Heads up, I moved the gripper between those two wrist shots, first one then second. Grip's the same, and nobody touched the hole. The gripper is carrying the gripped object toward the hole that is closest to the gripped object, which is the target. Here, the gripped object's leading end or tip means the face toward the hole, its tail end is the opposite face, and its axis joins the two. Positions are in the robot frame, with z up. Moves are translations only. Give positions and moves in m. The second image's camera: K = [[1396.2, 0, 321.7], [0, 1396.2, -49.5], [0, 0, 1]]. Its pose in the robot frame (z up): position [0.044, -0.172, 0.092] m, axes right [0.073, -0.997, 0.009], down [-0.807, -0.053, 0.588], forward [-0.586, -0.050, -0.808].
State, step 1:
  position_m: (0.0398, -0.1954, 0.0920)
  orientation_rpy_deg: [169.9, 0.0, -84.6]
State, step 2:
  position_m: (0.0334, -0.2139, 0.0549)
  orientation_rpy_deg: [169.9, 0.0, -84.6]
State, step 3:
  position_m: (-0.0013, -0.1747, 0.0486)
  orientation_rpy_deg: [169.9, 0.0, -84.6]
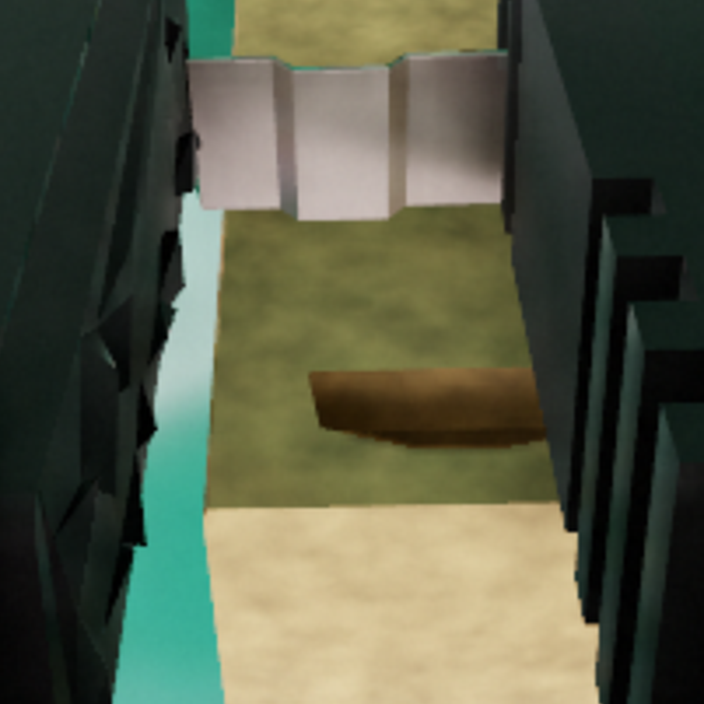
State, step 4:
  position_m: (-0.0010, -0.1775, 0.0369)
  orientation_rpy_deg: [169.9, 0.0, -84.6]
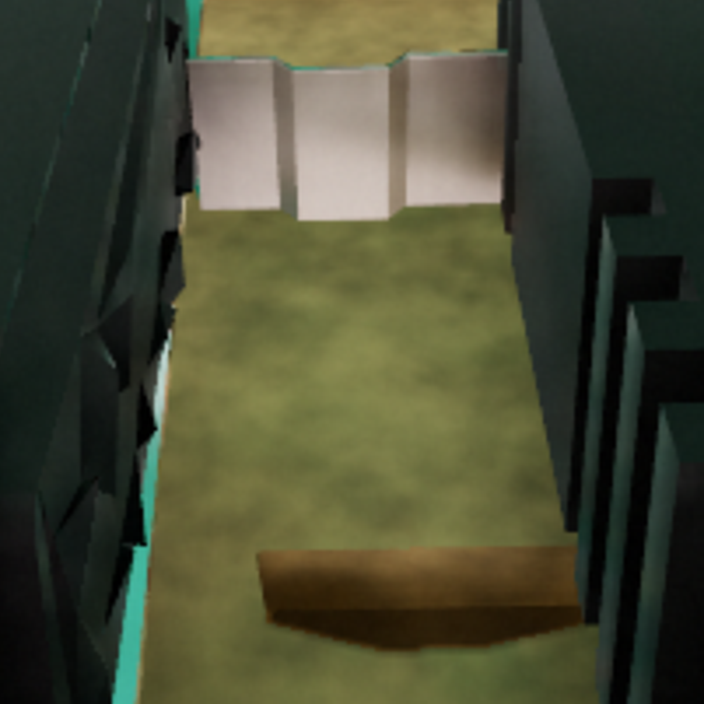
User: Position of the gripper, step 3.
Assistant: (-0.0013, -0.1747, 0.0486)
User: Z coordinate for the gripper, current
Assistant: 0.0369 m
